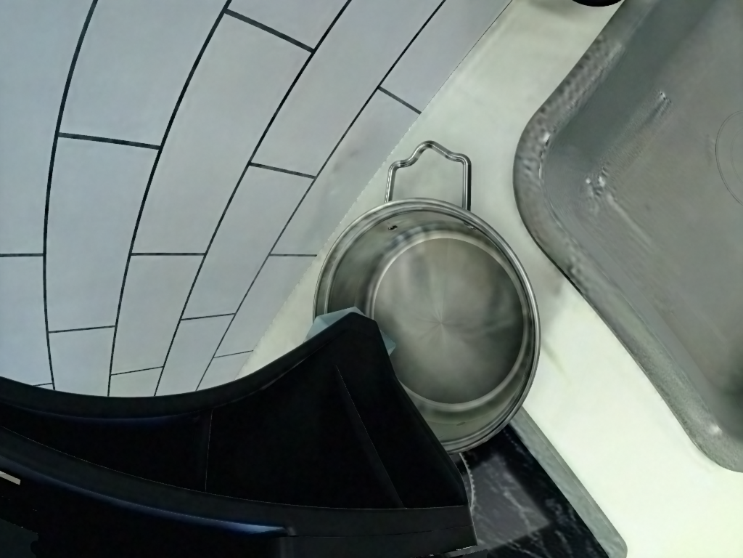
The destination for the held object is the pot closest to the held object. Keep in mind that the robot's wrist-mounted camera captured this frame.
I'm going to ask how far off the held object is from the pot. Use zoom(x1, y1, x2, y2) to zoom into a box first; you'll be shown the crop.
zoom(200, 50, 650, 500)
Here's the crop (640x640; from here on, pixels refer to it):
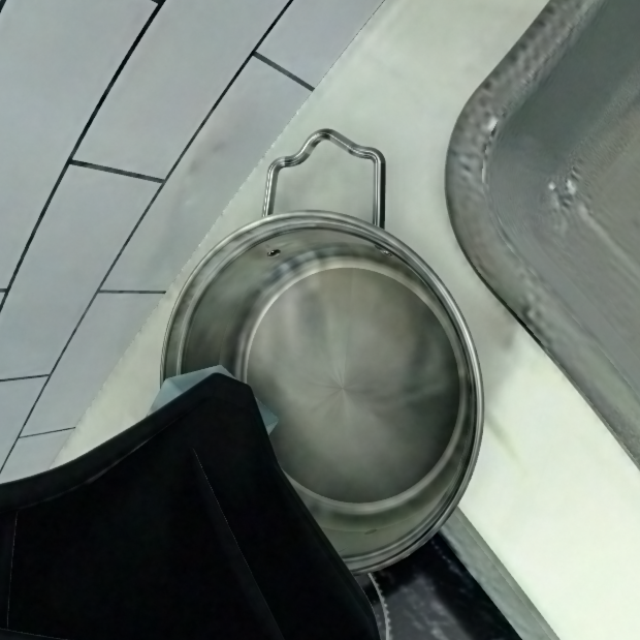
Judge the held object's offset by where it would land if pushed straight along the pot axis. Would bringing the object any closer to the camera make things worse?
No
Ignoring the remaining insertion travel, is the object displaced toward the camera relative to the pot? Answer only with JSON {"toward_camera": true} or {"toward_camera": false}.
{"toward_camera": false}
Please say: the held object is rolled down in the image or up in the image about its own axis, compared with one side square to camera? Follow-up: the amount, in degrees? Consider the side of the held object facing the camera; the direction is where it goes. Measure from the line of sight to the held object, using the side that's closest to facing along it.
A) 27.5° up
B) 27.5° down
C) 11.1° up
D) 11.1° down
A
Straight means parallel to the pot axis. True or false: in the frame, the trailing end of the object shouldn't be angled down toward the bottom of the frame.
True
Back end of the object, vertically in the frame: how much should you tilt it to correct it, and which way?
4.8°, up
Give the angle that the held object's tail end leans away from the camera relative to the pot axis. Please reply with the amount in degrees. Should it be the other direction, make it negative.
-2.2
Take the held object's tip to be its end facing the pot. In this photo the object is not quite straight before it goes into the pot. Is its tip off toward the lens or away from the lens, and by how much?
Away from the lens, 2.2°
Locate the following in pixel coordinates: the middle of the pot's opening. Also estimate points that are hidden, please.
(291, 402)
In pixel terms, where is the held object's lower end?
(230, 421)
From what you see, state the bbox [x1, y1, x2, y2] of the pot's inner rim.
[164, 217, 473, 571]
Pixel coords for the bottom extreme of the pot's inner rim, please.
(340, 572)
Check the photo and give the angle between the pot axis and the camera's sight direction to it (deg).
33.9°
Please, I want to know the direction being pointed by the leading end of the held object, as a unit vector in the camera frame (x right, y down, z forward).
[0.56, -0.10, 0.82]
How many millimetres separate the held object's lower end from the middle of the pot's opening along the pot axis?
2.3 mm
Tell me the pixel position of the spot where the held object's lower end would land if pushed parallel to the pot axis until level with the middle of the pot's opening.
(235, 420)
